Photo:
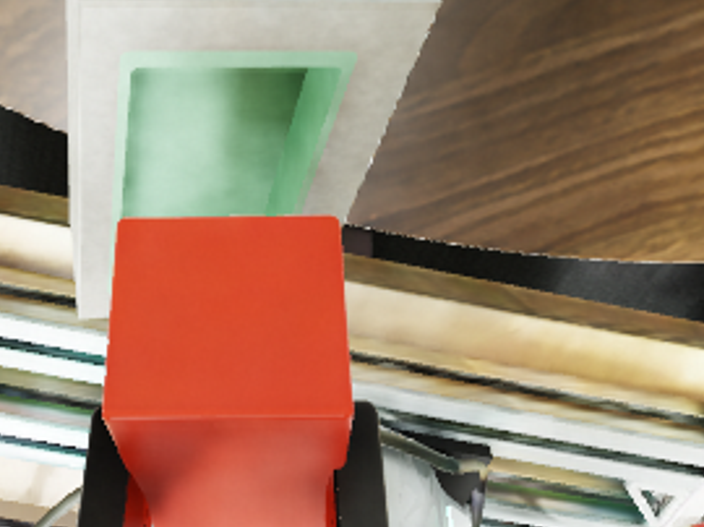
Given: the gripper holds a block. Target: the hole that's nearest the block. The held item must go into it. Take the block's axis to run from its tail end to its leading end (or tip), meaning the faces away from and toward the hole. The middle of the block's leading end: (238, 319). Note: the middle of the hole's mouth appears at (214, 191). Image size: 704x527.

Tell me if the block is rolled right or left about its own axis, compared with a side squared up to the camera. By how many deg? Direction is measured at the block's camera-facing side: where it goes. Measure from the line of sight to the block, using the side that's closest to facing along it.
3° left
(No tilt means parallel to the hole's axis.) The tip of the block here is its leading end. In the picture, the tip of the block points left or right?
right
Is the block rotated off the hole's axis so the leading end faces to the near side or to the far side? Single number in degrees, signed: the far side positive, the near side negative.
+2
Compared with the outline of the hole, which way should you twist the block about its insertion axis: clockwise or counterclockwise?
Twist it clockwise.
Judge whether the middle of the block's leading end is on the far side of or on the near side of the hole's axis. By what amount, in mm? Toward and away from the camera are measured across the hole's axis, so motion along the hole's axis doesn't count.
0 mm
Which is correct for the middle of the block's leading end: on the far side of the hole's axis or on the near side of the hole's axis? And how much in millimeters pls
0 mm
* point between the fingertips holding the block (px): (240, 428)
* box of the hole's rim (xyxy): [116, 65, 344, 286]
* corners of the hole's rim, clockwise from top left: (131, 67), (344, 65), (270, 276), (116, 286)
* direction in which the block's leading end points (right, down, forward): [-0.01, -0.86, 0.51]
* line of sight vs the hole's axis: 56°
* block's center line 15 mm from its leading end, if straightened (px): (254, 407)
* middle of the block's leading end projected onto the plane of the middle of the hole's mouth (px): (215, 191)
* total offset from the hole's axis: 0 mm
